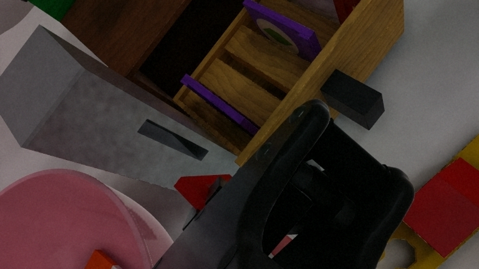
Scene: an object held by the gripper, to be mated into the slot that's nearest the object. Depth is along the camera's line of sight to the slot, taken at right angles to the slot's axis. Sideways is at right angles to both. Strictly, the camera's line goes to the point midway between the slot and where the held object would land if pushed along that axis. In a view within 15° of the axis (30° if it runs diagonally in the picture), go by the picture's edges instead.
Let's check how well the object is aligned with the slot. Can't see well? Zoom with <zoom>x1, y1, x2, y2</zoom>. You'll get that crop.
<zoom>100, 29, 340, 269</zoom>
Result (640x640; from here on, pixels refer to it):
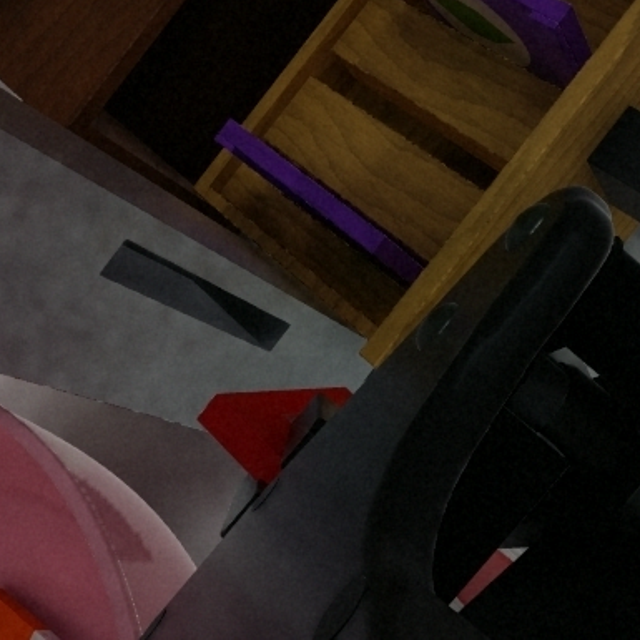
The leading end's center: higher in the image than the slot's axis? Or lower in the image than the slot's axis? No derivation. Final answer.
lower
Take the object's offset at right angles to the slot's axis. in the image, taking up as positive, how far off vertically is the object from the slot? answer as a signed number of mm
-3.2 mm
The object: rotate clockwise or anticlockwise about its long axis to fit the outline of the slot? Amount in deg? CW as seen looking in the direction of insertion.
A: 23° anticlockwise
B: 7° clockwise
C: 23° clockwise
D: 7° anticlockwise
B
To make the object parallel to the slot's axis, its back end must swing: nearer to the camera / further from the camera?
nearer
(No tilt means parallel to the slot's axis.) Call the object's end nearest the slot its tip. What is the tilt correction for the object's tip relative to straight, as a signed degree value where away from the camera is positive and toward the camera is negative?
+13°
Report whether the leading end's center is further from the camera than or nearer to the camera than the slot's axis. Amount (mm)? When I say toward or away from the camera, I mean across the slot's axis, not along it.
2.7 mm further
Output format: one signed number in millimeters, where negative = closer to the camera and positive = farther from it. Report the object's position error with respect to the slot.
2.7
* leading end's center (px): [280, 400]
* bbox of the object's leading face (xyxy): [194, 385, 345, 419]
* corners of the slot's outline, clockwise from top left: [126, 238], [291, 324], [269, 352], [98, 274]
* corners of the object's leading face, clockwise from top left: [215, 392], [345, 385], [328, 406], [194, 419]
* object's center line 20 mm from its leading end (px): [368, 485]
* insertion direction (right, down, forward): [-0.67, -0.53, 0.52]
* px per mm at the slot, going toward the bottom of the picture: 5.9
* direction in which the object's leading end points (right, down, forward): [-0.71, -0.62, 0.32]
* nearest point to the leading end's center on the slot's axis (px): [288, 379]
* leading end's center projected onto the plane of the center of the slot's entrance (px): [201, 323]
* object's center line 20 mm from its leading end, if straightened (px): [362, 479]
